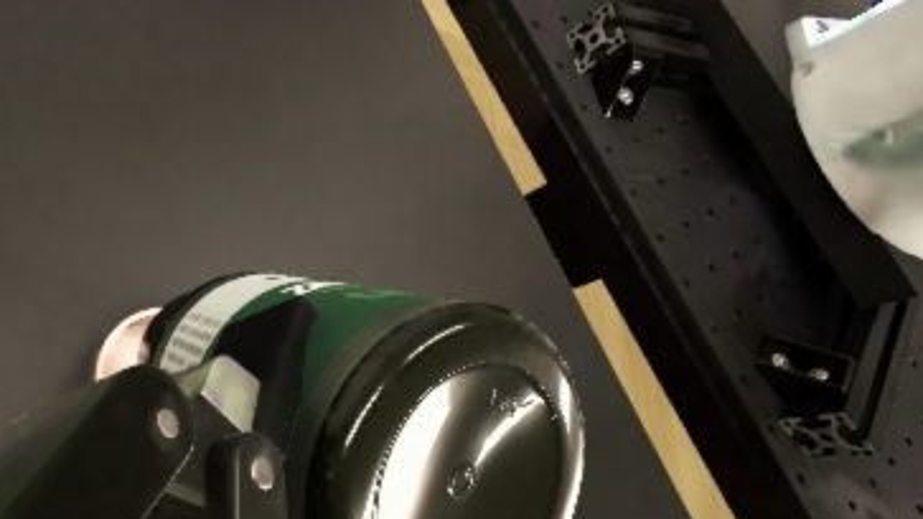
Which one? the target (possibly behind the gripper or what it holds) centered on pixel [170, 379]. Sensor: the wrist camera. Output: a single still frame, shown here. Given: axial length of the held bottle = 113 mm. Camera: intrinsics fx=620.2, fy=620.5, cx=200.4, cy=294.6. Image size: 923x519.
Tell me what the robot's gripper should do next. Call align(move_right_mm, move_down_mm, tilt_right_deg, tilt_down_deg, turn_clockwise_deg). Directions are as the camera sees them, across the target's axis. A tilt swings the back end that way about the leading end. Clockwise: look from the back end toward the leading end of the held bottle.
align(-7.1, 4.2, -6, -24, 0)
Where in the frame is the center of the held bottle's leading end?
[203, 359]
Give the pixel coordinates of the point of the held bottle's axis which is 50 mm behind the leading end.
[282, 396]
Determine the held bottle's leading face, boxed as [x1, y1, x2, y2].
[136, 289, 264, 428]
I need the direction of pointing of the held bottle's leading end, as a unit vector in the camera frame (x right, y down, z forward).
[-0.42, -0.10, 0.90]
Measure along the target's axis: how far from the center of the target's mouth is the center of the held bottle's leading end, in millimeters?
Can't tell exactly from this far: about 2 to 25 mm. A closer look would settle it.
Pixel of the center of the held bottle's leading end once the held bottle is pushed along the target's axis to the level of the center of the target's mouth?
[189, 369]
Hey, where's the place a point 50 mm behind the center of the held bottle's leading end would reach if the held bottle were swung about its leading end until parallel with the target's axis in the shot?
[268, 317]
